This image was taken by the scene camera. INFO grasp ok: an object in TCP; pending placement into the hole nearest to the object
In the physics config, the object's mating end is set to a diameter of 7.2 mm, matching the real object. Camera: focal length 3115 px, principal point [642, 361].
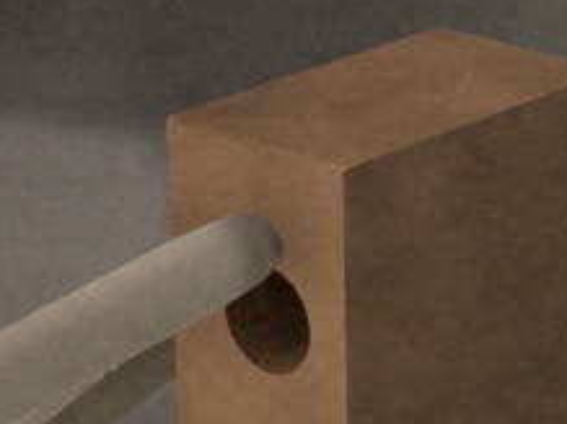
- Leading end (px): [271, 234]
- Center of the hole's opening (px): [267, 319]
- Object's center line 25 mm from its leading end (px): [54, 350]
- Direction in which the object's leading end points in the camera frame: [0.64, -0.41, 0.65]
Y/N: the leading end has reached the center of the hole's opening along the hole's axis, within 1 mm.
Yes
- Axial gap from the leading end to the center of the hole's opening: 0.7 mm
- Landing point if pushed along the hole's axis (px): [276, 231]
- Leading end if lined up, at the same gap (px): [261, 321]
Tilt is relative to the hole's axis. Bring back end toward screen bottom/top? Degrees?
Toward screen top, 6°
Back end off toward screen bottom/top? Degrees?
Toward screen bottom, 6°
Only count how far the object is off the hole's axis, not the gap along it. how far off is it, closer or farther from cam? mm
closer, 5.5 mm
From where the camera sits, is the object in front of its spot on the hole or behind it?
in front
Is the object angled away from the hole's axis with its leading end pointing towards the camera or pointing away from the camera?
Towards
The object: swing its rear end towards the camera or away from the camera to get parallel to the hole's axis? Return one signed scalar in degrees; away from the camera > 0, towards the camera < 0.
-7
